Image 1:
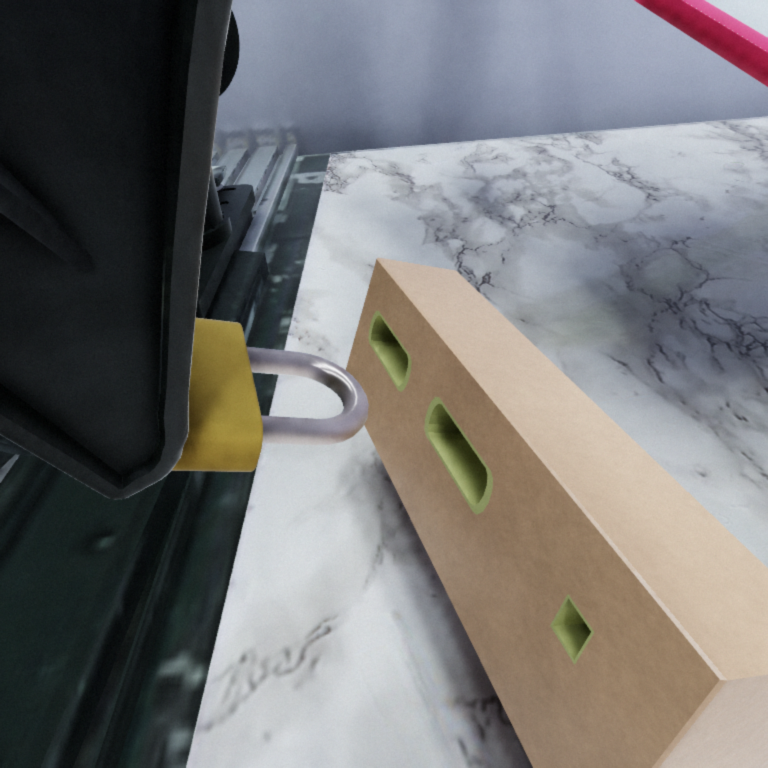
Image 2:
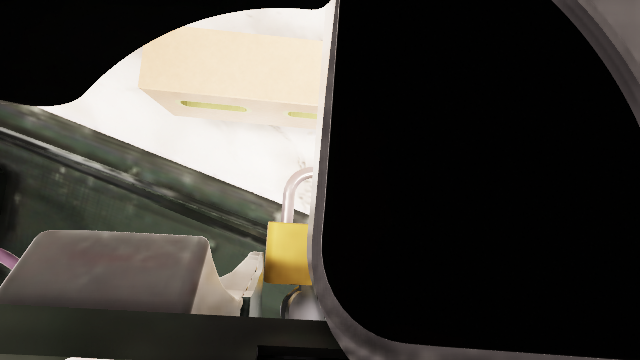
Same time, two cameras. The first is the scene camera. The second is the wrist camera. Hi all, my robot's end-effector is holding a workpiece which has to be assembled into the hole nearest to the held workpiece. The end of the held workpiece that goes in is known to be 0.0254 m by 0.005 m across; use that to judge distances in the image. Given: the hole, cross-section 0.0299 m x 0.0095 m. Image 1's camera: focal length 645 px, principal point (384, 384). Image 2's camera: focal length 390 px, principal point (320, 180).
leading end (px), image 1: (366, 400)
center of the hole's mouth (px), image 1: (455, 451)
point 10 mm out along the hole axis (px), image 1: (415, 449)
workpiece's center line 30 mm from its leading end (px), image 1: (215, 389)
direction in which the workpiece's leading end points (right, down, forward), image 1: [0.91, 0.08, 0.42]
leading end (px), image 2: (315, 166)
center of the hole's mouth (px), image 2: (319, 116)
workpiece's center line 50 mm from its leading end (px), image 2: (306, 286)
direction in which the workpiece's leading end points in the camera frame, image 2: [0.07, -0.99, 0.11]
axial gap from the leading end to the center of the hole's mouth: 25 mm
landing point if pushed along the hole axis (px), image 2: (320, 110)
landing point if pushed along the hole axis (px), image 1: (471, 407)
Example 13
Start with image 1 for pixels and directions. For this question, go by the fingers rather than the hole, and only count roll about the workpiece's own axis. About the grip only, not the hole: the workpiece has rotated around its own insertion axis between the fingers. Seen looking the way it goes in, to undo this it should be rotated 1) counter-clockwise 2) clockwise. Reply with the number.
1
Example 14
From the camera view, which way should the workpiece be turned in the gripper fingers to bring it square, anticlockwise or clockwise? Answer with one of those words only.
anticlockwise
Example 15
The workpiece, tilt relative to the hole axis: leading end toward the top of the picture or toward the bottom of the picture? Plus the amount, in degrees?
0°
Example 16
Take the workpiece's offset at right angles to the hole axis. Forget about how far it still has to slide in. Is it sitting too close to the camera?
Yes
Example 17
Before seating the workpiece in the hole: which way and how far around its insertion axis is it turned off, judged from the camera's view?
clockwise 8°
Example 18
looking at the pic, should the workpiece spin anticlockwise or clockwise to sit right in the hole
anticlockwise
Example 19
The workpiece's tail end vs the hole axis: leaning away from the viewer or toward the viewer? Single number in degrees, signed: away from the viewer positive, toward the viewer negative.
-1
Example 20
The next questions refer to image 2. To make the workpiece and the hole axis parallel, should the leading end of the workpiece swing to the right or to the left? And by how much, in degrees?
right, 1°
